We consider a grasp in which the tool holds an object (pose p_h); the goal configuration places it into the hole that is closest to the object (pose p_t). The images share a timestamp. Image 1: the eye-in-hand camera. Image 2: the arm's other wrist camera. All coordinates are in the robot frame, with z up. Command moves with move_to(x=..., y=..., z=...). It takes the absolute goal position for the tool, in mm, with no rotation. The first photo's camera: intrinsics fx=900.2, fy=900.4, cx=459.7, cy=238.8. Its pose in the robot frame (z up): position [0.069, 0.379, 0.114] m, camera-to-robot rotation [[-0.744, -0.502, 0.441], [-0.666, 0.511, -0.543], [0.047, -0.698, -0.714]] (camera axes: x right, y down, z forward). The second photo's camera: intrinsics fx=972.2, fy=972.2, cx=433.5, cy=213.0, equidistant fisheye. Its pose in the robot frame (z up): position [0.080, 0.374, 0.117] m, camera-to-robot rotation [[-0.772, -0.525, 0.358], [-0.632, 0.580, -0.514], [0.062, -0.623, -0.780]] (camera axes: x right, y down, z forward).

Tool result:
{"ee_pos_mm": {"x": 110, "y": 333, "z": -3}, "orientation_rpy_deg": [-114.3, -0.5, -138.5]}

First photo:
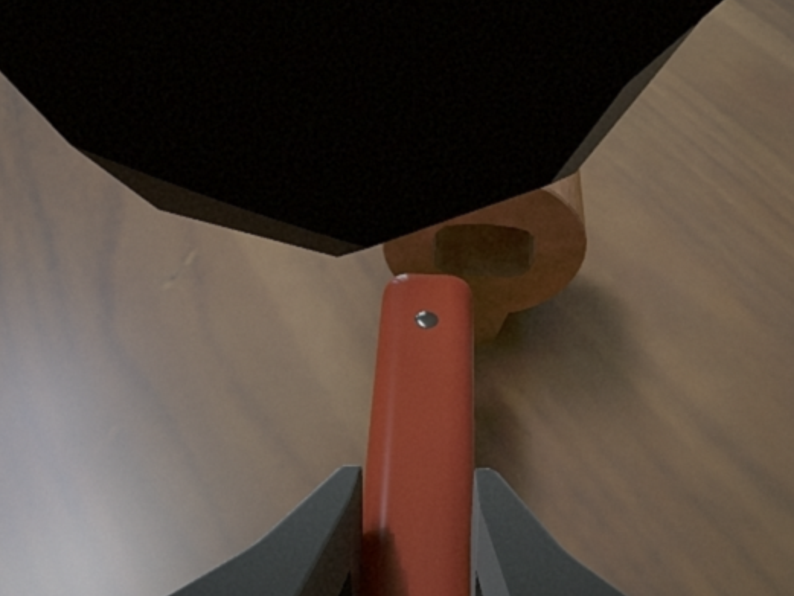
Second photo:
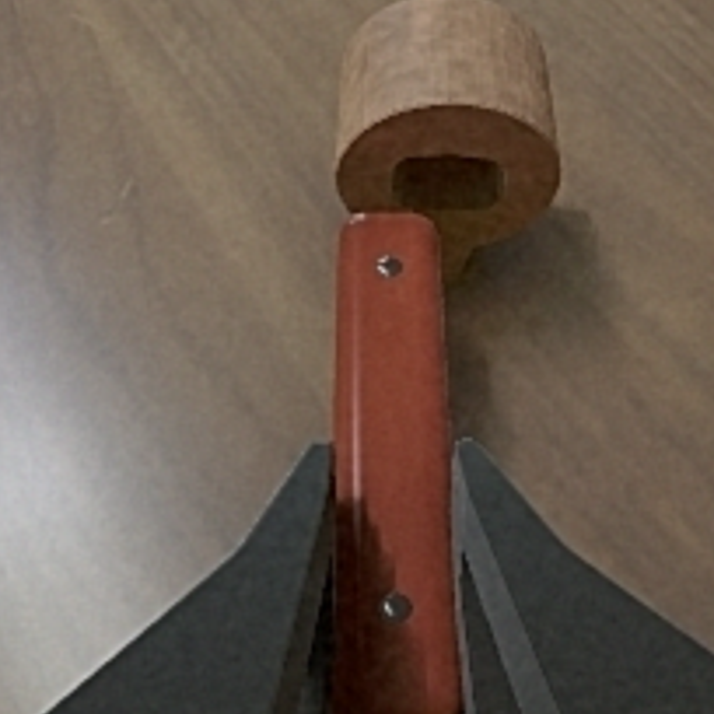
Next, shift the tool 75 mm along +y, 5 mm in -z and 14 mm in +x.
move_to(x=124, y=408, z=-8)
